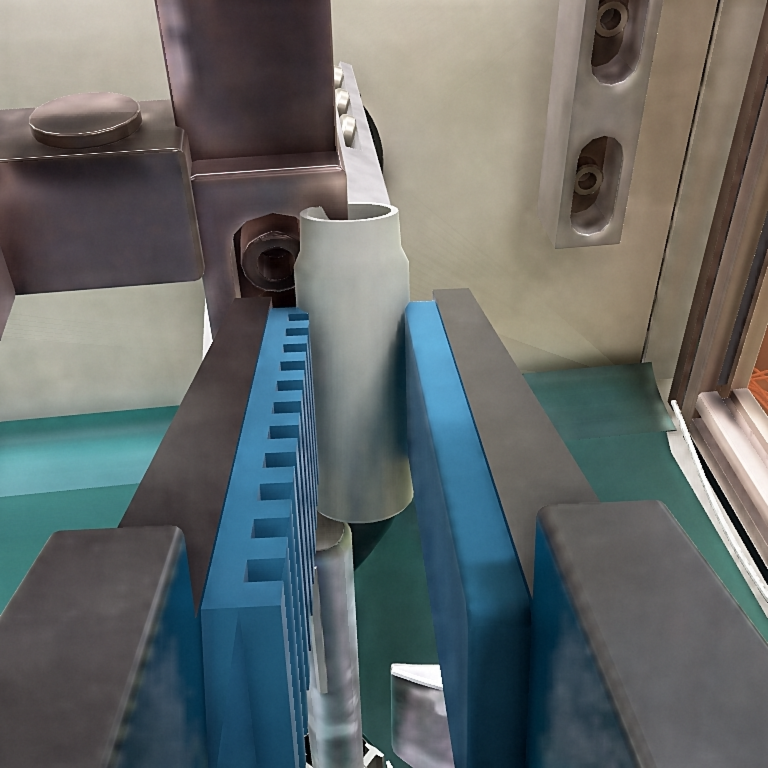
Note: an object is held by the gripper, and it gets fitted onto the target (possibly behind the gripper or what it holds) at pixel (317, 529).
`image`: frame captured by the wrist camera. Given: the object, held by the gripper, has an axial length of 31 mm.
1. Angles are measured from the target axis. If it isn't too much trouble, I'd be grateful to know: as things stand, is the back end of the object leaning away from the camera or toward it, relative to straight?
Away
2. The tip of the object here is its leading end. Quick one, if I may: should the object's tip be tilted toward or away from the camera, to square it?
Away
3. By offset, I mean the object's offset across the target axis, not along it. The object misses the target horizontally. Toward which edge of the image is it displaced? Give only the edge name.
right
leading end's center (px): (361, 498)
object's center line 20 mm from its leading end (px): (353, 318)
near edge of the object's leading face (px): (365, 525)
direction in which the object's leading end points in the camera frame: [0.03, 0.93, 0.38]
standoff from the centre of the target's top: 4.2 mm
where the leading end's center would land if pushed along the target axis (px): (362, 524)
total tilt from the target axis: 17°
